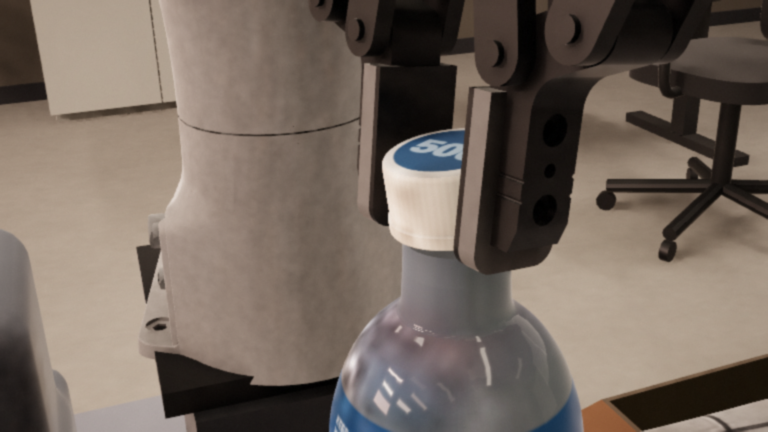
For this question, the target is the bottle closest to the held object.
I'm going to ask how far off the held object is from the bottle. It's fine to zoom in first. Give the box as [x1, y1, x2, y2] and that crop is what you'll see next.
[340, 110, 560, 330]
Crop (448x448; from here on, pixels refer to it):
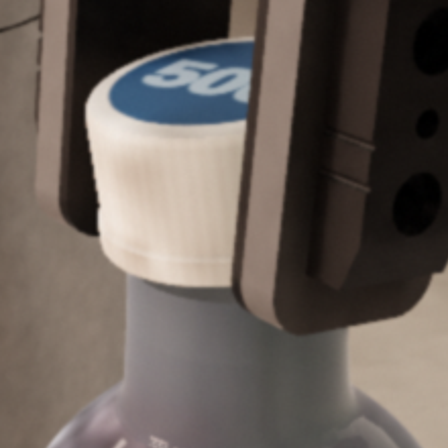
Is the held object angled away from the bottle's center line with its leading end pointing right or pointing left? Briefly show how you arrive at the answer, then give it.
Leading end at (239, 223)
10 mm back along its center line: (229, 141)
If it were straight, that would be at (240, 139)
The difference has a component of 11.0 px left
At about 9.16 px/mm, that's 11.0 / 9.16 = 1.2 mm
Its top leans asin(1.2 / 10) = 7° that way, so its leading end points right
So: right
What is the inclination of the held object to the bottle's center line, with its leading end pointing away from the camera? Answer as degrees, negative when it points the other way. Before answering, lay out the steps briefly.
If it were straight, the held object would be seen about 67° from end-on
It's seen about 65° from end-on
Its top leans 67 - 65 = 2° toward the camera, so its leading end points away from the camera
So: 2
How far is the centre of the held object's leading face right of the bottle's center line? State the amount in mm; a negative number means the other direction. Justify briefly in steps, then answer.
Leading end at (239, 223), bottle at (237, 255)
Gap along the axis ≈ 3.7 mm
Pushed straight on, it lands at (239, 254)
Its miss has a component of 1.9 px right
Scale that way ≈ 8.92 px/mm
Offset = 1.9 / 8.92 = 0.2 mm
So: 0.2
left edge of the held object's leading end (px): (101, 237)
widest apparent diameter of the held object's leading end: 280 px
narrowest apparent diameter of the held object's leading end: 117 px
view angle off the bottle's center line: 66°
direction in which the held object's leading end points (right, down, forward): [0.15, 0.90, 0.40]
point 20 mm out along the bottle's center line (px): (238, 86)
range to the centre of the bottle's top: 20.0 cm
